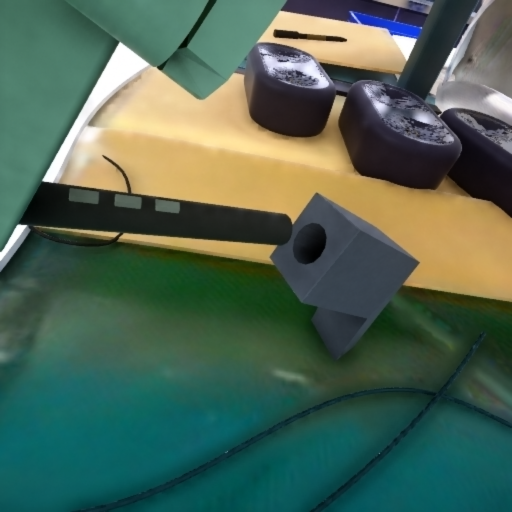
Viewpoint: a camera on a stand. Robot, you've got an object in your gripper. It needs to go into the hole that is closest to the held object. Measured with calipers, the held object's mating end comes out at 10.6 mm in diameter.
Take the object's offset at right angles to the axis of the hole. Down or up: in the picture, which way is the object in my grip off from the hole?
up
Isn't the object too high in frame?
Yes
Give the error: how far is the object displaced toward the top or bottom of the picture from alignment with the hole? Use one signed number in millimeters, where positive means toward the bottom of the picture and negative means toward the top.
-1.1 mm
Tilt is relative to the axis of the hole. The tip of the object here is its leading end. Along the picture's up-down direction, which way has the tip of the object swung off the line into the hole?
Upward
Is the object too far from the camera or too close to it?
Too close to the camera, by 1.2 mm.
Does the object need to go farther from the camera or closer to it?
Farther from the camera, by 1.2 mm.
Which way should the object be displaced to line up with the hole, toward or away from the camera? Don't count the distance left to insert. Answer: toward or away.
away
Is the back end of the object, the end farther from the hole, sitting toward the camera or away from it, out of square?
Away from it
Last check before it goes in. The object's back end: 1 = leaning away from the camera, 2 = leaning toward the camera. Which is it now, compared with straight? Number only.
1
